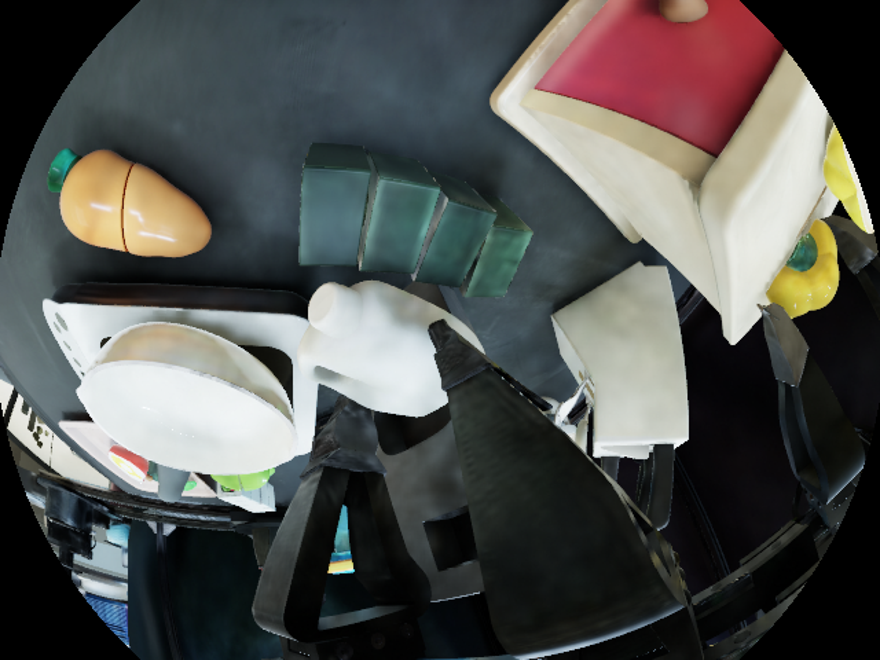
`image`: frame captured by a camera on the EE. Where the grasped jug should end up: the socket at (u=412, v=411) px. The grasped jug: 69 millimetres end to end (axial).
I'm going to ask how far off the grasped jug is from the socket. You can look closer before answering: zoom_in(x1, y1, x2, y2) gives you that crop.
zoom_in(290, 200, 610, 520)
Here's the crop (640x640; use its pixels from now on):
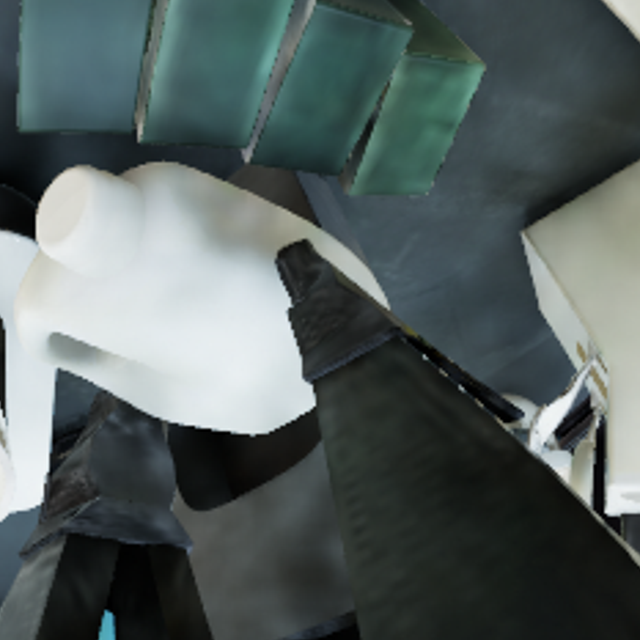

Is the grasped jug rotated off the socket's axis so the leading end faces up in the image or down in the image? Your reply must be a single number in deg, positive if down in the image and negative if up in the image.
-6

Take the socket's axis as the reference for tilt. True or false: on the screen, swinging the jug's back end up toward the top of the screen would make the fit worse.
False

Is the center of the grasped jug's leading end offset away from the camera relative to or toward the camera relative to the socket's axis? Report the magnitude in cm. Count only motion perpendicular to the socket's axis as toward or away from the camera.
toward, 0.78 cm

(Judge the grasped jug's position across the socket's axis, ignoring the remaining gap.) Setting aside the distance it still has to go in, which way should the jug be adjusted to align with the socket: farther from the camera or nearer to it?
Farther

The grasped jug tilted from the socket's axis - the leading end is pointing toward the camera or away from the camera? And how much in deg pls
away, 9 degrees

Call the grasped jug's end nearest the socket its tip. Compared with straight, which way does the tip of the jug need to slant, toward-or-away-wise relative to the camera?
Toward the camera

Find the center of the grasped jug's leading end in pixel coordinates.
(299, 345)

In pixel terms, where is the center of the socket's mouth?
(244, 422)

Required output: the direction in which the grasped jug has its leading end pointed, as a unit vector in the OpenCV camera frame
[0.48, 0.29, 0.83]

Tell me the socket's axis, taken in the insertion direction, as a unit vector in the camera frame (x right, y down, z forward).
[0.55, 0.42, 0.72]

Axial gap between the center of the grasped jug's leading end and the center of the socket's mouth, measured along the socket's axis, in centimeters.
0.34 cm

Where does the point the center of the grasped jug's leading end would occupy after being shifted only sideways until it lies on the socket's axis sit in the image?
(234, 419)

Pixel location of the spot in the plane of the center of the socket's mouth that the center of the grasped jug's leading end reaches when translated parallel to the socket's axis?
(308, 350)

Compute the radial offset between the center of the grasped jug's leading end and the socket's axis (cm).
2.15 cm
